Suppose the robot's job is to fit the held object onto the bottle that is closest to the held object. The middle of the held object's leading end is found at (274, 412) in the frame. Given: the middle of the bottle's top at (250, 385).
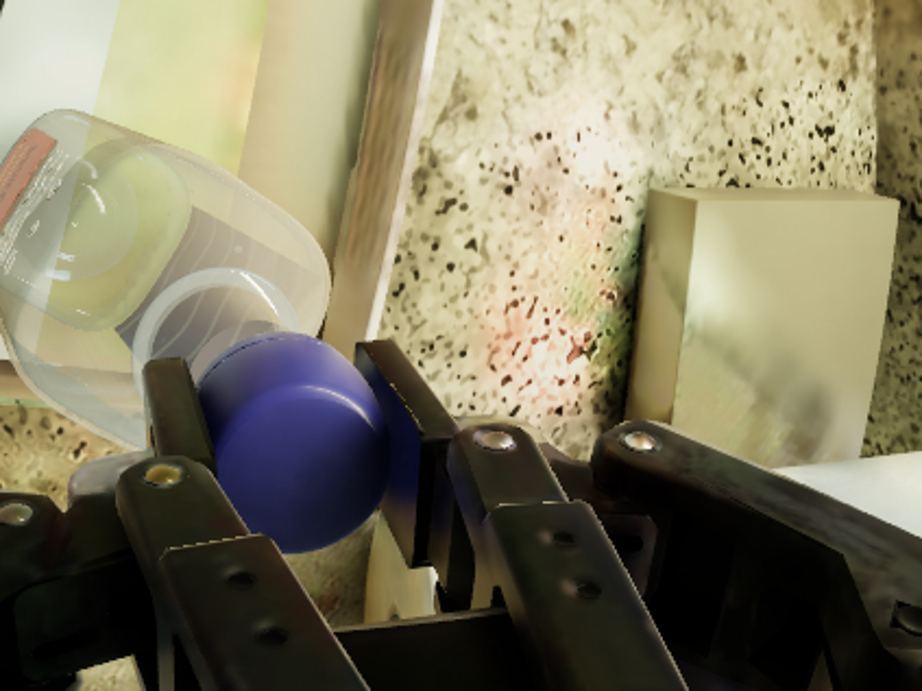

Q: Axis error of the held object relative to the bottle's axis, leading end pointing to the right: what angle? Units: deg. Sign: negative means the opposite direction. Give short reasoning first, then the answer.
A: Leading end at (274, 412)
20 mm back along its center line: (298, 471)
If it were straight, that would be at (321, 459)
The difference has a component of 21.7 px to the left
At about 6.35 px/mm, that's 21.7 / 6.35 = 3.4 mm
Its rear end leans asin(3.4 / 20) = 10° that way, so its leading end points to the right
So: 10
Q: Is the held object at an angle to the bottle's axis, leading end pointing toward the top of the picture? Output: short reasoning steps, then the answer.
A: Leading end at (274, 412)
20 mm back along its center line: (298, 471)
If it were straight, that would be at (321, 459)
The difference has a component of 11.0 px toward the bottom of the picture
At about 6.32 px/mm, that's 11.0 / 6.32 = 1.7 mm
Its rear end leans asin(1.7 / 20) = 5° that way, so its leading end points toward the top of the picture
So: yes
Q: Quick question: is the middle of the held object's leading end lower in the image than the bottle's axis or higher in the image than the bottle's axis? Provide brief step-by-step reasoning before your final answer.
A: Leading end at (274, 412), bottle at (250, 385)
Gap along the axis ≈ 9.8 mm
Pushed straight on, it lands at (254, 393)
Its miss has a component of 7.7 px toward the bottom of the picture
Scale that way ≈ 5.54 px/mm
Offset = 7.7 / 5.54 = 1.4 mm
So: lower
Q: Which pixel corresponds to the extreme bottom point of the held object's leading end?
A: (267, 490)
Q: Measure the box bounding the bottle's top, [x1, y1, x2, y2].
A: [187, 321, 311, 448]
